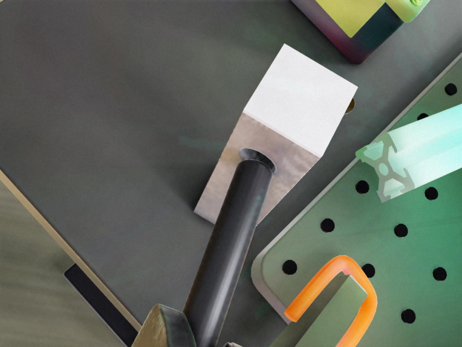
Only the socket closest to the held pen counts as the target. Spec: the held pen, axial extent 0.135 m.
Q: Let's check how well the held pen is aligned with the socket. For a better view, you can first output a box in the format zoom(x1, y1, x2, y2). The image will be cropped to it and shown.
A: zoom(180, 100, 330, 250)
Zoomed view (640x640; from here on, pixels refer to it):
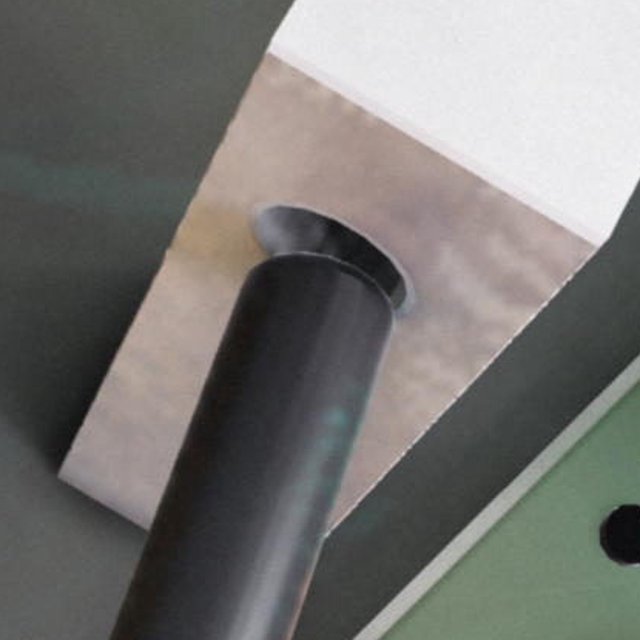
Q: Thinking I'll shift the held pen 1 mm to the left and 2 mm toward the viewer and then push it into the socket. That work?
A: Not yet. Swing the held pen's rear end 9° to the left and 6° away from the viewer, pivoting on its leading end. Then make that move, and push it straight in.
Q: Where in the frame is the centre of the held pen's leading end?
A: (325, 285)
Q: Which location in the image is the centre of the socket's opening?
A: (330, 260)
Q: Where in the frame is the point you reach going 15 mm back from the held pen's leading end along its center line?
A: (262, 466)
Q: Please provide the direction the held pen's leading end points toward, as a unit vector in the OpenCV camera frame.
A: [0.31, -0.81, 0.50]
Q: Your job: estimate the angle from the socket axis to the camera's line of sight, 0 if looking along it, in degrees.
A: 64
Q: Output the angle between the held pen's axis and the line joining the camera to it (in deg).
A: 59
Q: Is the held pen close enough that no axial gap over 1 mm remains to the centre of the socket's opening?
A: Yes
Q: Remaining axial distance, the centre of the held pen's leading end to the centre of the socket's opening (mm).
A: 1 mm
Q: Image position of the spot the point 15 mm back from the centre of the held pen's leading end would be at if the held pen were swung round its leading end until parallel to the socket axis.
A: (225, 460)
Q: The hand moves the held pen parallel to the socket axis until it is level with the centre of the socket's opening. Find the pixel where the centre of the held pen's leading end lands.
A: (331, 276)
